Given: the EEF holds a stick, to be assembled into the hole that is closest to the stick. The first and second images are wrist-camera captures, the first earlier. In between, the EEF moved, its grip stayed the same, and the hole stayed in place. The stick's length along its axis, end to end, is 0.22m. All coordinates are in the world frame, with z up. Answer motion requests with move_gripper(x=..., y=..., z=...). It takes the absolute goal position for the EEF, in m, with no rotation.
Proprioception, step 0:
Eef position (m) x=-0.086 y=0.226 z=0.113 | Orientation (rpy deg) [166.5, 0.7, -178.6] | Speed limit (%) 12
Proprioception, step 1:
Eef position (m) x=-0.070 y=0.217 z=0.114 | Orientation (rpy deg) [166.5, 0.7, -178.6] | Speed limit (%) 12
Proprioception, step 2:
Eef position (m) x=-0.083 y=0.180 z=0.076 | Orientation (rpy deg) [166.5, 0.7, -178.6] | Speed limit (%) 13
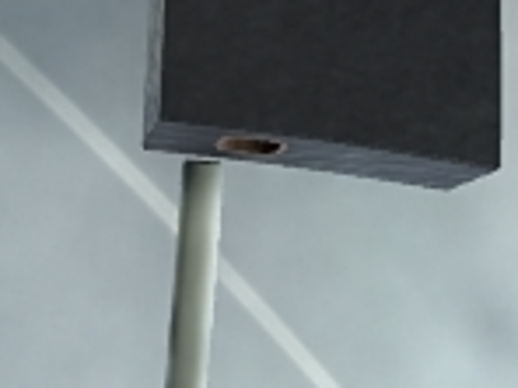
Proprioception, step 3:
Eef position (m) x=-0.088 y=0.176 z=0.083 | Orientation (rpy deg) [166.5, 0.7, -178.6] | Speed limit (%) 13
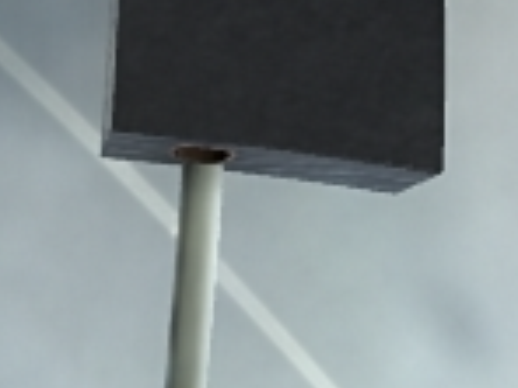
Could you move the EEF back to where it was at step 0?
move_gripper(x=-0.086, y=0.226, z=0.113)
